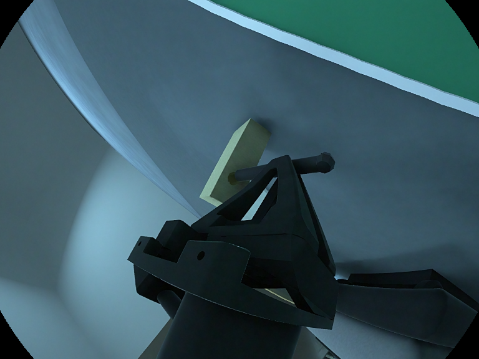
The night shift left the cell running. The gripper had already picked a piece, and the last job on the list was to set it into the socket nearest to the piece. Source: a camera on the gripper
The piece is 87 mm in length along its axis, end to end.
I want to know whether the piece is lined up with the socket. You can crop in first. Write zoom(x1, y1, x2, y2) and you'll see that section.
zoom(180, 140, 280, 240)
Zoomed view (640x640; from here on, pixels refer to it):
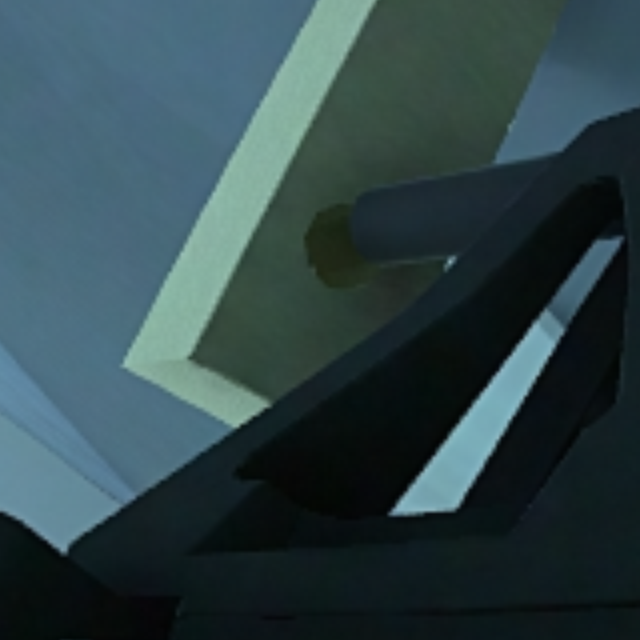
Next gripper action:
Swing the piece's back end 6.2° up in the image and 17.8° towards the camera, pivoting on its leading end. Move the piece 1.4 mm down in the image and 2.2 mm towards the camera. Then push it straight in.
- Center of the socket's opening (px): (346, 247)
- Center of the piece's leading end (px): (378, 226)
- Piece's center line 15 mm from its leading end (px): (456, 214)
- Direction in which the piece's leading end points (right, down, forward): [-0.68, 0.09, 0.73]
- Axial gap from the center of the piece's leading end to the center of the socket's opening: 8.0 mm
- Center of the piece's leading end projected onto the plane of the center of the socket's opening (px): (356, 234)
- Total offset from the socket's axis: 2.6 mm
